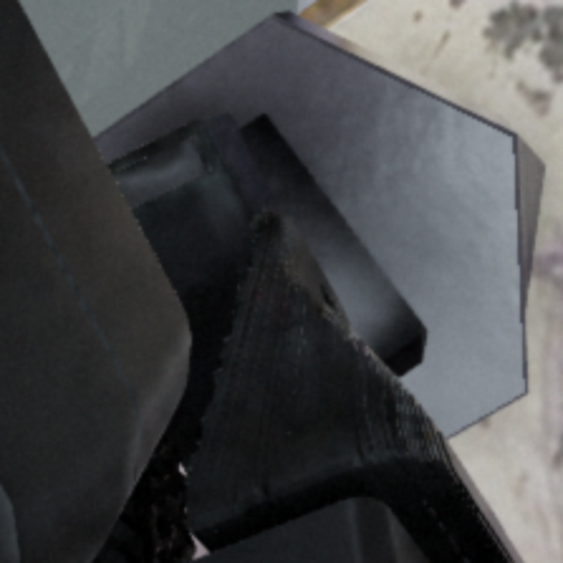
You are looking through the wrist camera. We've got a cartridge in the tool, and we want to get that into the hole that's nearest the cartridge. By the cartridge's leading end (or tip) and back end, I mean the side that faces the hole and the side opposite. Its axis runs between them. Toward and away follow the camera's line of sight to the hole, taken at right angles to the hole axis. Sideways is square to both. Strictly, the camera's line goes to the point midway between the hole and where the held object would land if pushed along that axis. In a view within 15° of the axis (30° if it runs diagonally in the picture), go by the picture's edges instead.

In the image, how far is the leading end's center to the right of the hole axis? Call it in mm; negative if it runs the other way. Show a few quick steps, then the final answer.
Leading end at (233, 280), hole at (292, 276)
Gap along the axis ≈ 8.4 mm
Pushed straight in, it lands at (241, 265)
Its miss has a component of 50.2 px to the left
Scale that way ≈ 5.19 px/mm
Offset = 50.2 / 5.19 = 9.7 mm
Answer: -9.7
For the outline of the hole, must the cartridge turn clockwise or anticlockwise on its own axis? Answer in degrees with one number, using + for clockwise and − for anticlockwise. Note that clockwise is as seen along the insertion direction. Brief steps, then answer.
Across its leading end, its midline runs from (168, 141) to (299, 419)
Matched to the hole, that would run from (150, 151) to (318, 410)
So it's rolled about 8° clockwise
Answer: -8
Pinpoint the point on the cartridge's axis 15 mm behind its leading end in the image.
(212, 302)
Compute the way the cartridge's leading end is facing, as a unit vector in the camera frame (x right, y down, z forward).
[0.16, -0.06, 0.99]
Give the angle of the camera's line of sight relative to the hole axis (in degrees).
20°
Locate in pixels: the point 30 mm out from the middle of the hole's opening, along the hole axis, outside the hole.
(270, 337)
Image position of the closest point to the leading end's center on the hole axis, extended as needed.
(286, 291)
